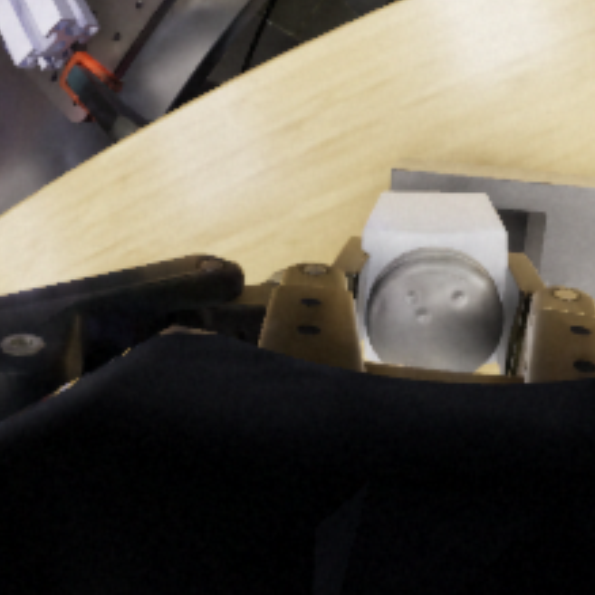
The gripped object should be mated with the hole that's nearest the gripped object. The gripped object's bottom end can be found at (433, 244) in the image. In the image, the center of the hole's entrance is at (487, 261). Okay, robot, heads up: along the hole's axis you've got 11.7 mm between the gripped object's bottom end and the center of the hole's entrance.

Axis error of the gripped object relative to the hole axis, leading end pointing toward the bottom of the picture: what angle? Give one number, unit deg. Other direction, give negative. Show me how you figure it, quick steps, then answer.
Leading end at (433, 244)
50 mm back along its center line: (433, 298)
If it were straight, that would be at (433, 291)
The difference has a component of 7.9 px toward the bottom of the picture
At about 3.95 px/mm, that's 7.9 / 3.95 = 2.0 mm
Its rear end leans asin(2.0 / 50) = 2° that way, so its leading end points toward the top of the picture
So: -2
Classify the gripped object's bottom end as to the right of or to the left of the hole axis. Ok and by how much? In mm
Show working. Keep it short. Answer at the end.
Leading end at (433, 244), hole at (487, 261)
Gap along the axis ≈ 11.7 mm
Pushed straight in, it lands at (433, 236)
Its miss has a component of 54.9 px left
Scale that way ≈ 2.89 px/mm
Offset = 54.9 / 2.89 = 19.0 mm
So: left, 19.0 mm
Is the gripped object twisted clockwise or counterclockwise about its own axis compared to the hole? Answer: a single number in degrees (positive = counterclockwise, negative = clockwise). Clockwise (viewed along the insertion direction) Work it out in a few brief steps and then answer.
Across its leading end, its midline runs from (381, 243) to (485, 245)
Matched to the hole, that would run from (381, 239) to (485, 249)
So it's rolled about 5° counterclockwise
So: 5
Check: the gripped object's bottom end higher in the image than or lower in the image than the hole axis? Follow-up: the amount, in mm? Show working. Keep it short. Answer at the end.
Leading end at (433, 244), hole at (487, 261)
Gap along the axis ≈ 11.7 mm
Pushed straight in, it lands at (433, 236)
Its miss has a component of 25.0 px toward the top of the picture
Scale that way ≈ 2.81 px/mm
Offset = 25.0 / 2.81 = 8.9 mm
So: higher, 8.9 mm
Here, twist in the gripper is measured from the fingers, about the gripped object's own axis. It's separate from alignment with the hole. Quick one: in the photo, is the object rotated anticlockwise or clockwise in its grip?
It's rotated anticlockwise in its grip.
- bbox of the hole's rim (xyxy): [429, 202, 547, 316]
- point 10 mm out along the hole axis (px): (490, 269)
